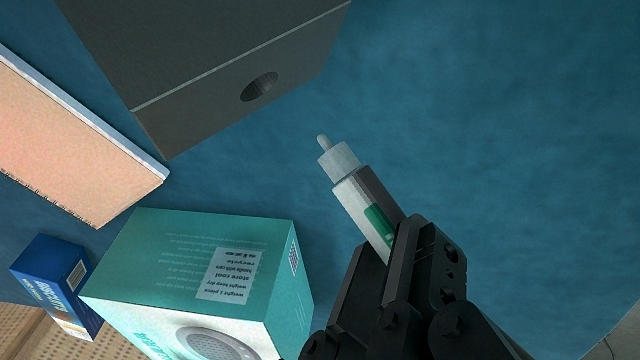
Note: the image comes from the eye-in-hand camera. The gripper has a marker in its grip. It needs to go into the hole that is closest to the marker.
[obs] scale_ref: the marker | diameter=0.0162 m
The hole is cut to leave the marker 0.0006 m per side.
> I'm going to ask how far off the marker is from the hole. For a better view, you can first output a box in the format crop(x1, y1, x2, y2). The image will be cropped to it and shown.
crop(200, 0, 460, 260)
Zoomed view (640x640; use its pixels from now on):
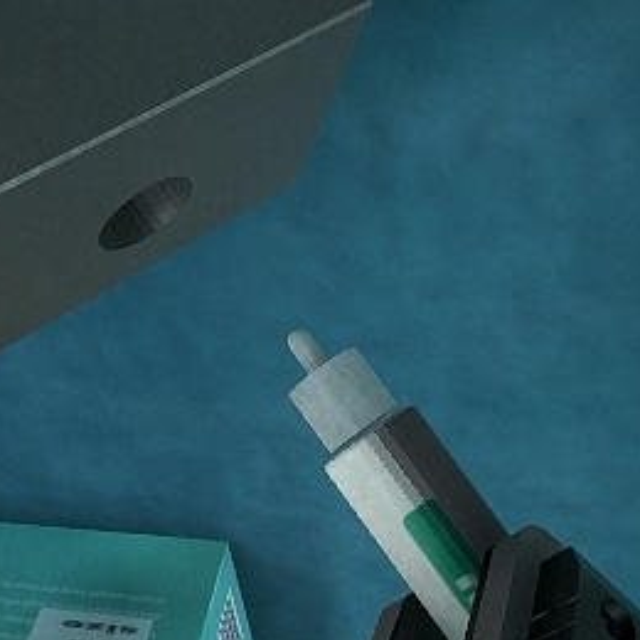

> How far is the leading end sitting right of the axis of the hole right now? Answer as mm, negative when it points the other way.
7.6

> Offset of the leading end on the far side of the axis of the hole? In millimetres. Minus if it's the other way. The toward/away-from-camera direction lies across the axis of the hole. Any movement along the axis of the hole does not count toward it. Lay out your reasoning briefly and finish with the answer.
Leading end at (292, 331), hole at (146, 214)
Gap along the axis ≈ 28.5 mm
Pushed straight in, it lands at (183, 180)
Its miss has a component of 5.7 px toward the camera
Scale that way ≈ 2.47 px/mm
Offset = 5.7 / 2.47 = 2.3 mm
Answer: -2.3

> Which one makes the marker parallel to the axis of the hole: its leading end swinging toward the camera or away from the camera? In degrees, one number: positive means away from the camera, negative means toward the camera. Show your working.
If it were straight, the marker would be seen about 80° from end-on
It's seen about 80° from end-on
Its back end leans 80 - 80 = 0°
Answer: 0

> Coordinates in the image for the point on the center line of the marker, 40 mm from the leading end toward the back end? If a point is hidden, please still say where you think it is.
(452, 550)

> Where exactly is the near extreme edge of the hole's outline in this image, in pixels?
(131, 197)

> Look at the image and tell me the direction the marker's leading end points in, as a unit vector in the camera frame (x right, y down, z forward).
[-0.58, -0.81, 0.07]

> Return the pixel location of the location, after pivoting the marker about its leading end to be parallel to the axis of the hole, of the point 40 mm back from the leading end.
(451, 551)

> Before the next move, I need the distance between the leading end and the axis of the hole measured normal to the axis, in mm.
8.0 mm
